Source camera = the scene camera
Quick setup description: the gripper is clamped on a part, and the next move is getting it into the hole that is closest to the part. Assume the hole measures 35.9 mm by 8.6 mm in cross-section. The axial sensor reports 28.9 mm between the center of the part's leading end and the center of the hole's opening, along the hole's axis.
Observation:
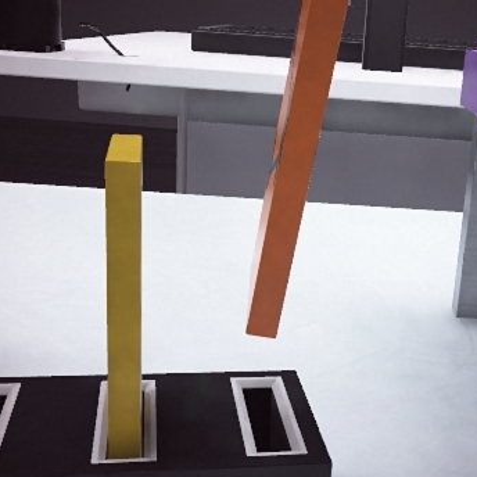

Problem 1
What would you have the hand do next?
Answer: Swing the part's rear end 8° left and 9° away from the camera, pivoting on its lower end. Roll it 7° counterclockwise, as seen from its rear end. Shift the part 2.2 mm right and 2.4 mm towards the camera. Then slide it straight in.
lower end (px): (262, 301)
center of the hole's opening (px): (265, 412)
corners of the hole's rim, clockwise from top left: (237, 380), (275, 379), (298, 450), (253, 451)
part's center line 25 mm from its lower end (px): (281, 207)
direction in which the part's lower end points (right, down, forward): [-0.21, 0.88, 0.43]
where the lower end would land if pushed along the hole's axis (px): (257, 407)
